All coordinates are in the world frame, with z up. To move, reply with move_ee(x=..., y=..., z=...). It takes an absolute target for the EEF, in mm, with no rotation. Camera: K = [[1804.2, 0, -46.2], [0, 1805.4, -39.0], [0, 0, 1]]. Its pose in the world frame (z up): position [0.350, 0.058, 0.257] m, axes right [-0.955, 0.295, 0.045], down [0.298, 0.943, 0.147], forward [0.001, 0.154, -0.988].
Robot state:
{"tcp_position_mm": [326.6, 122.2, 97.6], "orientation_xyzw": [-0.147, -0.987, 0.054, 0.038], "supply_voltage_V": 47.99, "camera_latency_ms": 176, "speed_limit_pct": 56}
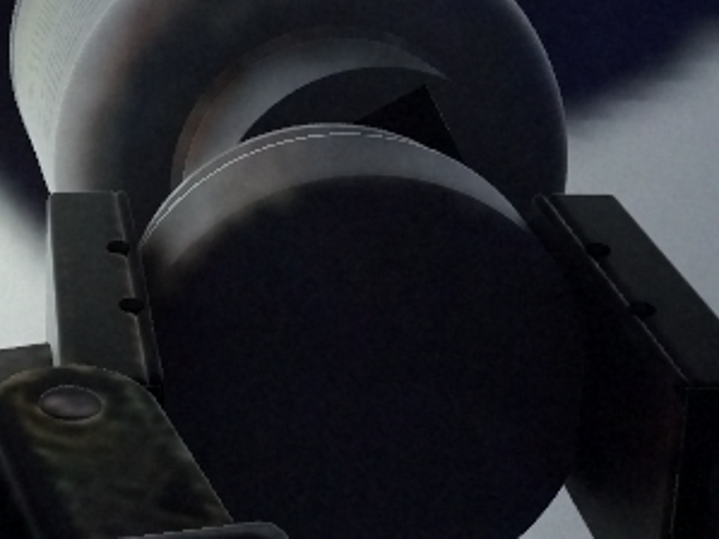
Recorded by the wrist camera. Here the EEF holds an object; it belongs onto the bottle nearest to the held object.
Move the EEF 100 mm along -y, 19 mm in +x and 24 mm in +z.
move_ee(x=345.6, y=22.2, z=121.6)

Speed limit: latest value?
56%

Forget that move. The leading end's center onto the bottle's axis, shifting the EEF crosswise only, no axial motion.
move_ee(x=318.9, y=118.6, z=97.6)
